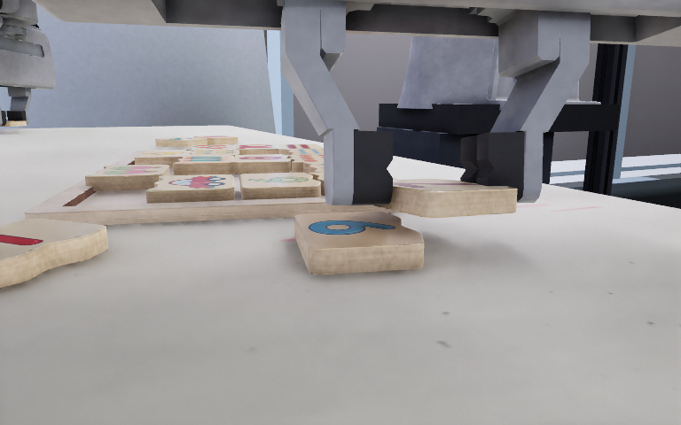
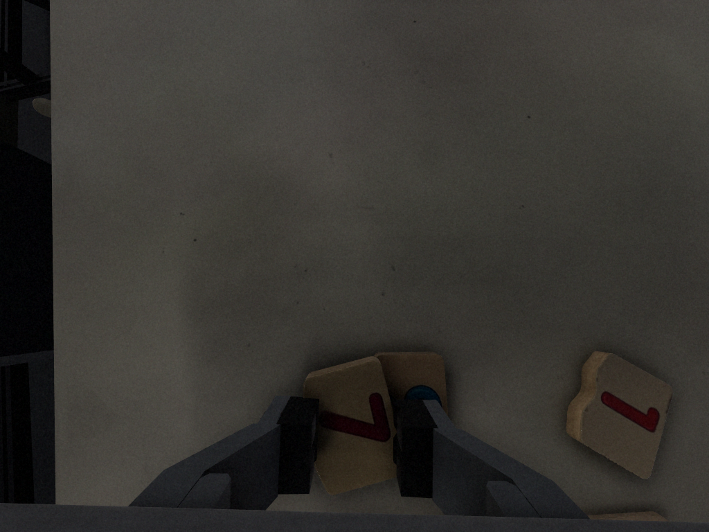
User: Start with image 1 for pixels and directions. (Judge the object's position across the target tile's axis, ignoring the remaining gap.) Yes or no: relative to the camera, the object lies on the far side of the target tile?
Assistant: Yes
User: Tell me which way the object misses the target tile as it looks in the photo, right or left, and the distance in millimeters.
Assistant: Right, 19.8 millimeters
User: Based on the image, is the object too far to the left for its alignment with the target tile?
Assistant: No
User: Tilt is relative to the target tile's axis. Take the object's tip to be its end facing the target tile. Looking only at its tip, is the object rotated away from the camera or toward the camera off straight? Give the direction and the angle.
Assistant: Toward the camera, 5°
